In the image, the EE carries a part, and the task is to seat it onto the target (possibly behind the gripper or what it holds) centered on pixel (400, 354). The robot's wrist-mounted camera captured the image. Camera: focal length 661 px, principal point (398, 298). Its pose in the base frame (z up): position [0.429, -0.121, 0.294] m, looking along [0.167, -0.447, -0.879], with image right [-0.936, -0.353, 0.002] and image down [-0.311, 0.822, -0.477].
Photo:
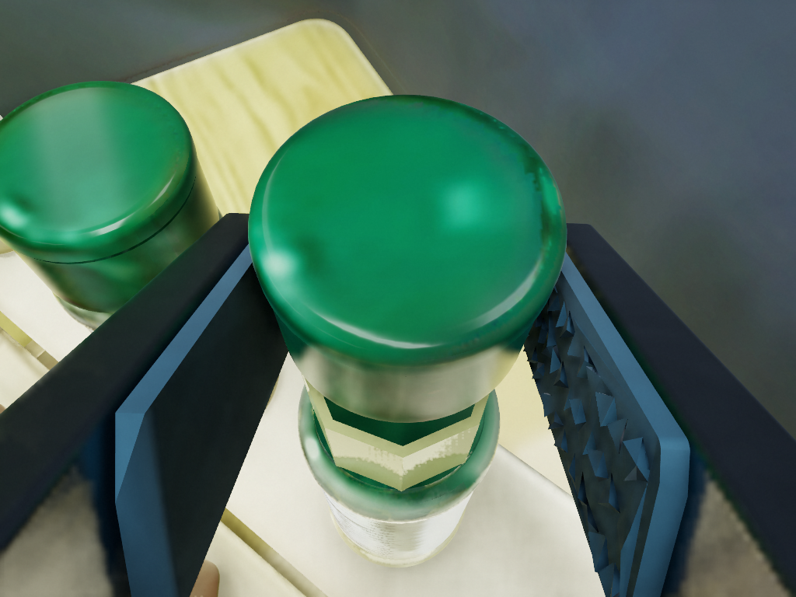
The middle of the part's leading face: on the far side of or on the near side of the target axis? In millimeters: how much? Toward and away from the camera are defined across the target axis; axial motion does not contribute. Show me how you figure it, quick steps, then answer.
Bottom at (404, 303), target at (400, 354)
Gap along the axis ≈ 3.9 mm
Pushed straight on, it lands at (403, 316)
Its miss has a component of 38.7 px to the far side
Scale that way ≈ 6.36 px/mm
Offset = 38.7 / 6.36 = 6.1 mm
Final answer: Far side, 6.1 mm
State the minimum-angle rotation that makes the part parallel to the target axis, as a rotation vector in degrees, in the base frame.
[1, 1, 0]
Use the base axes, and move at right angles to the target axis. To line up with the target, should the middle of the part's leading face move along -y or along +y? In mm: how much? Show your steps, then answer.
Move right ≈ -0.5 mm, along [-0.94, -0.34, 0.00]
Move to the far side ≈ -6.1 mm, along [0.34, -0.94, 0.00]
y: -0.5 × -0.34 + -6.1 × -0.94 = 5.9 mm
Final answer: +y, 5.9 mm
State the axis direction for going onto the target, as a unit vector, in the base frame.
[0.00, 0.00, -1.00]
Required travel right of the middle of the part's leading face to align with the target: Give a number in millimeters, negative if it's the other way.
-0.5
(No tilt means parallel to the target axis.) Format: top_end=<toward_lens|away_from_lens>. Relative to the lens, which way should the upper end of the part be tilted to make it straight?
top_end=away_from_lens
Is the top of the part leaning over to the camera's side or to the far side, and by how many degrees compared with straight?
To the camera's side, 2 degrees.
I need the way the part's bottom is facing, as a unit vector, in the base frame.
[0.02, -0.02, -1.00]
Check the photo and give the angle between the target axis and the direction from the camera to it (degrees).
24°
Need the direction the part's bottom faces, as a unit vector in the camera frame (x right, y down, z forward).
[-0.01, 0.45, 0.89]
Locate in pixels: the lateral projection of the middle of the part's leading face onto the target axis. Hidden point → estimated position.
(400, 343)
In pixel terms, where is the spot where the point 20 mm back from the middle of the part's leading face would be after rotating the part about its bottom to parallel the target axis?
(405, 220)
